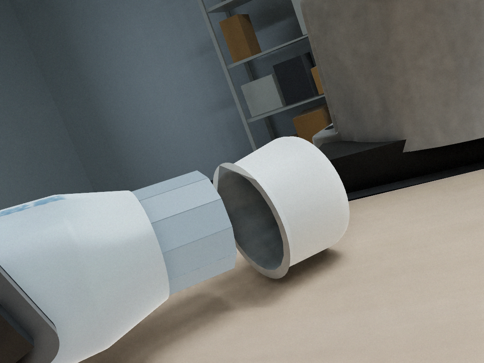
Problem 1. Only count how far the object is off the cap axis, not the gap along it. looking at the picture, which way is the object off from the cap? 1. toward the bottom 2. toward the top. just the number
2

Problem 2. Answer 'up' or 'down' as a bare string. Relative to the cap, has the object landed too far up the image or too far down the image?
up

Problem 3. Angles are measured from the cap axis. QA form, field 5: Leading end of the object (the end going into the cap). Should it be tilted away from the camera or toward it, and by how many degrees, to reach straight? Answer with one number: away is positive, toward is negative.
2.9°

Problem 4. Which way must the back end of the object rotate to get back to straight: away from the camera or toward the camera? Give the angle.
Toward the camera, 2.9°

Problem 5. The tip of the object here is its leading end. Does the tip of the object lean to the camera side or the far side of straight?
It leans to the camera side, by 2.9°.

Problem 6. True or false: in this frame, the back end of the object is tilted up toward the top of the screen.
True

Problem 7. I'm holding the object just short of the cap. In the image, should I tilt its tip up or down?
Up

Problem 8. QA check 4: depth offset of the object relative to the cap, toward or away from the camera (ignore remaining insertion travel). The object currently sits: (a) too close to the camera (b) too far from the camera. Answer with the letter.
b

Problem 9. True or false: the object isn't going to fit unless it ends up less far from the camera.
True
